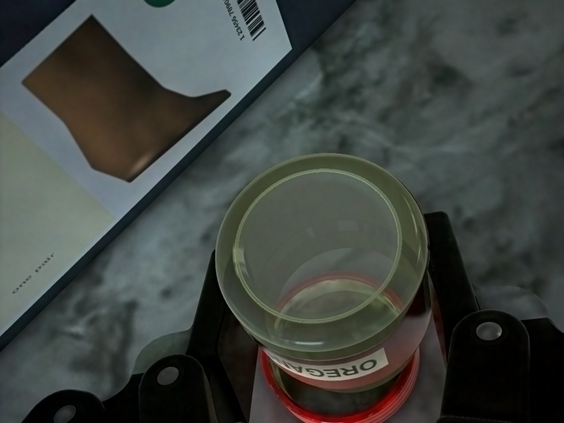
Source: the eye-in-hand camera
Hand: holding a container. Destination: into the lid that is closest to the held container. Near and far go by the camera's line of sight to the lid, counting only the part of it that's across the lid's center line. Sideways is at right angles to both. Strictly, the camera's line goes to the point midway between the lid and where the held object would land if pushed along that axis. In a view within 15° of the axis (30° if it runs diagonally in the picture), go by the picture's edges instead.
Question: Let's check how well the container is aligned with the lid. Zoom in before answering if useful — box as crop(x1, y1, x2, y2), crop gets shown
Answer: crop(180, 143, 460, 423)
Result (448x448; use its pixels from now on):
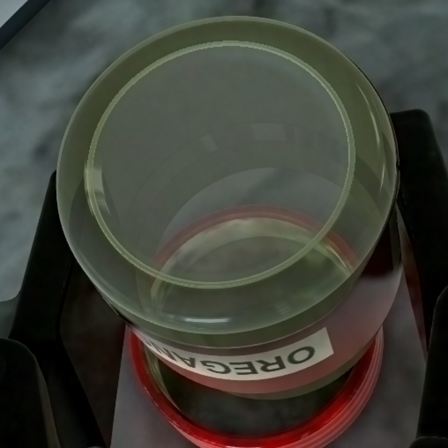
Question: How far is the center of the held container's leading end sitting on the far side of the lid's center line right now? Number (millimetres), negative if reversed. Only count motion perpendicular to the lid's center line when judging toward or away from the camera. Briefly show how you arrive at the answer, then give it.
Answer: Leading end at [267, 277], lid at [249, 319]
Gap along the axis ≈ 9.9 mm
Pushed straight in, it lands at [277, 296]
Its miss has a component of 7.0 px further from the camera
Scale that way ≈ 5.53 px/mm
Offset = 7.0 / 5.53 = 1.3 mm
So: 1.3
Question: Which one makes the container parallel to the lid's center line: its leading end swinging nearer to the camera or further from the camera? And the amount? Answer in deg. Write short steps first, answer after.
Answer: Leading end at [267, 277]
30 mm back along its center line: [238, 210]
If it were straight, that would be at [233, 209]
The difference has a component of 4.0 px nearer to the camera
At about 6.44 px/mm, that's 4.0 / 6.44 = 0.6 mm
Its top leans asin(0.6 / 30) = 1° that way, so its leading end points further from the camera
So: Nearer, 1°
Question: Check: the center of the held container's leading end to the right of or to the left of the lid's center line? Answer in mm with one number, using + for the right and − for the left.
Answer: 6.3
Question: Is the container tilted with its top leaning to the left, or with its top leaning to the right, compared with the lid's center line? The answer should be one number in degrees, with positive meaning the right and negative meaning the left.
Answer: 1
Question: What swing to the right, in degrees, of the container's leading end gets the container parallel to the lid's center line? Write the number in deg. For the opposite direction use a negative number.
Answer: 1
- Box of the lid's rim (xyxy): [138, 212, 365, 438]
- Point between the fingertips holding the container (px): [242, 183]
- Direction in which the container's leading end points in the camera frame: [0.22, 0.46, 0.86]
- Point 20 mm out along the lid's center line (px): [226, 283]
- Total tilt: 2°
